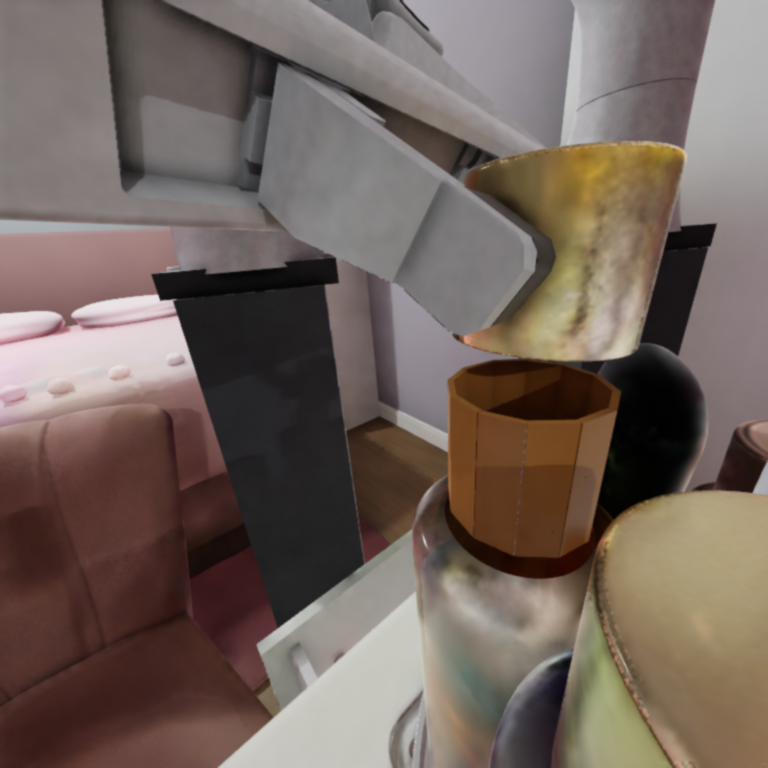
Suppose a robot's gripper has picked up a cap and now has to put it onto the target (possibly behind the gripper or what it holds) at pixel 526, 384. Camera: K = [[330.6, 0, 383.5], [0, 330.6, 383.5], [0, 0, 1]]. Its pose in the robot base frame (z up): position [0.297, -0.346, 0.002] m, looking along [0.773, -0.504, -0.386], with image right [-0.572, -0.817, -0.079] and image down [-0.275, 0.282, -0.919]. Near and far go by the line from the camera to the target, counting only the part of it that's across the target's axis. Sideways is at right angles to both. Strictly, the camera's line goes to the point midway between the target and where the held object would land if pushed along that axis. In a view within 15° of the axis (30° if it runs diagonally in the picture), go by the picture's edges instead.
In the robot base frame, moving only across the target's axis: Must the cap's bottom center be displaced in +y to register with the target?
Yes

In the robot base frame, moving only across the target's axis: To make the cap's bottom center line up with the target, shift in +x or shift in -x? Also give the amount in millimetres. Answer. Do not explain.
-x, 6.1 mm

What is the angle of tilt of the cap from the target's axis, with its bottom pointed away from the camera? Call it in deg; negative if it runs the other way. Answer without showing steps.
-2.5

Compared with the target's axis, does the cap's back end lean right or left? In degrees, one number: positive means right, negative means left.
+2.9

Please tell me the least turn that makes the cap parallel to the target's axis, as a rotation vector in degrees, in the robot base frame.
[-4, 1, 0]

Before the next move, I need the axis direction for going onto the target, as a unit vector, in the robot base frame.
[0.00, 0.00, -1.00]

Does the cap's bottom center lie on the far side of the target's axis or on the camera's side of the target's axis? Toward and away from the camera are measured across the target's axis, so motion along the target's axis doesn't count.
Far side

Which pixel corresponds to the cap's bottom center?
(536, 336)

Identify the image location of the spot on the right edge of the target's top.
(621, 392)

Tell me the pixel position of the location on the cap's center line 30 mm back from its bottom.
(558, 195)

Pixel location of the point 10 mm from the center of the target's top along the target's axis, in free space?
(531, 339)

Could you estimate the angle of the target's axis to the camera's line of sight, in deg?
67.3°

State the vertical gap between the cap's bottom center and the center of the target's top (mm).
6.9 mm

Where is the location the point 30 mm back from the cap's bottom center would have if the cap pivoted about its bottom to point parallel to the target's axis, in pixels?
(550, 195)

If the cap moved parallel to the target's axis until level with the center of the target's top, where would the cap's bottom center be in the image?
(533, 363)
